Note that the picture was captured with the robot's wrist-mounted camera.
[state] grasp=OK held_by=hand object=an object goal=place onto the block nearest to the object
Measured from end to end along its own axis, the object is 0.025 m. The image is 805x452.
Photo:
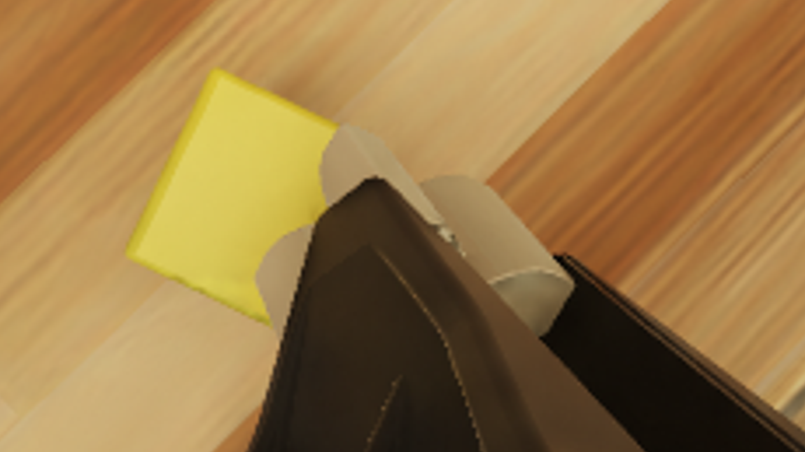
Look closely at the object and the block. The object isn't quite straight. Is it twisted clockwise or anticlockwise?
clockwise
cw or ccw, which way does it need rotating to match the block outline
ccw
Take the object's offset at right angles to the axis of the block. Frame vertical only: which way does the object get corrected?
Toward the top
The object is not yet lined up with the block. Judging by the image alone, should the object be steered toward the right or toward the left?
Toward the left
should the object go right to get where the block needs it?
no
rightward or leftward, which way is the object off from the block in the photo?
rightward
